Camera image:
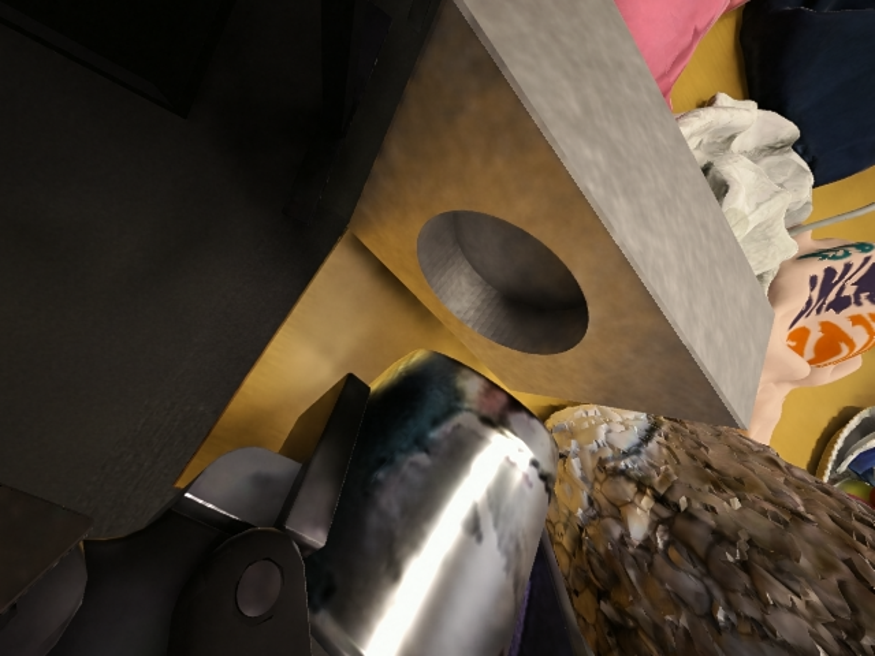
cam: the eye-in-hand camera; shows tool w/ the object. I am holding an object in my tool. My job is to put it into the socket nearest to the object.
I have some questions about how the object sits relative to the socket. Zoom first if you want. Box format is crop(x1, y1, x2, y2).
crop(210, 100, 750, 640)
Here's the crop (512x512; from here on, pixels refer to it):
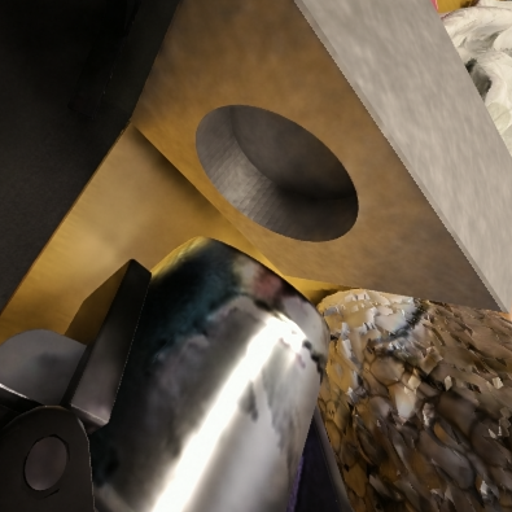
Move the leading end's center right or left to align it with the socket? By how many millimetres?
left, 18.1 mm
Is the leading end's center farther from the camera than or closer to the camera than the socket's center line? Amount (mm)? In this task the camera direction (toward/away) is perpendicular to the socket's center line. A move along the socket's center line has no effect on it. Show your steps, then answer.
Leading end at [255, 284], socket at [265, 184]
Gap along the axis ≈ 32.8 mm
Pushed straight in, it lands at [298, 218]
Its miss has a component of 10.5 px farther from the camera
Scale that way ≈ 1.32 px/mm
Offset = 10.5 / 1.32 = 8.0 mm
So: farther, 8.0 mm
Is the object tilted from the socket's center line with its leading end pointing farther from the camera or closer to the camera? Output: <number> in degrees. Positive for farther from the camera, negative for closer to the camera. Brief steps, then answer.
If it were straight, the object would be seen about 76° from end-on
It's seen about 77° from end-on
Its tail end leans 77 - 76 = 1° farther from the camera, so its leading end points closer to the camera
So: -1
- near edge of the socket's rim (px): [296, 122]
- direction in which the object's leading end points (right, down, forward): [0.59, -0.74, 0.33]
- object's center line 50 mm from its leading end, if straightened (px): [167, 420]
